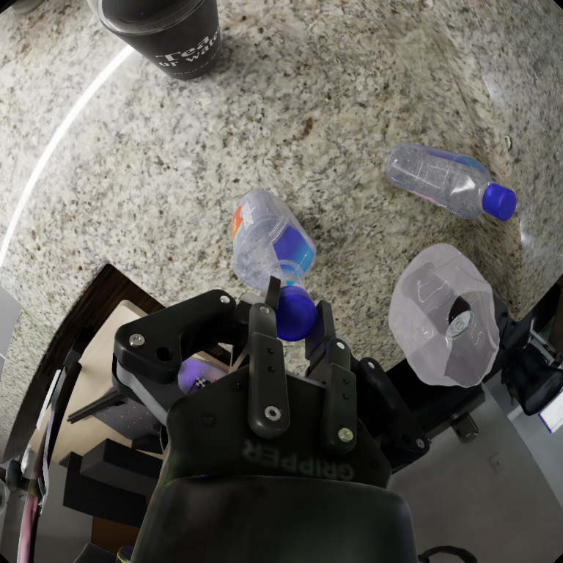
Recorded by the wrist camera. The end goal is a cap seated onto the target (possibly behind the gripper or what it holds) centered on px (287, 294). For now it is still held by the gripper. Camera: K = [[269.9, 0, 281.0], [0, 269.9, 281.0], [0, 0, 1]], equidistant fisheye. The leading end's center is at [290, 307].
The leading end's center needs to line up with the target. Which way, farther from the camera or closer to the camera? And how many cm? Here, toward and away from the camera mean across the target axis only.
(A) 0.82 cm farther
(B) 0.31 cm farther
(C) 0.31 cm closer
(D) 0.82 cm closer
C

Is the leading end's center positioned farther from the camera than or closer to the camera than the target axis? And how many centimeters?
0.31 cm farther

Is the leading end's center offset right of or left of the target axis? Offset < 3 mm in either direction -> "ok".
ok

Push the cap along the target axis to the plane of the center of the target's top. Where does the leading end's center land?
[286, 298]

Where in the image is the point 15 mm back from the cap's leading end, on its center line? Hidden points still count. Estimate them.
[292, 316]

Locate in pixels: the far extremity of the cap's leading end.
[296, 328]

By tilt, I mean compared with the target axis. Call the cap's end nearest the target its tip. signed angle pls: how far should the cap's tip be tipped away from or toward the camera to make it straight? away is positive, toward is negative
-19°

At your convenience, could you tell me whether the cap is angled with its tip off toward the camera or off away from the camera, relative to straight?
Away

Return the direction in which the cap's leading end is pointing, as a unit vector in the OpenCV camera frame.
[-0.06, -0.24, 0.97]
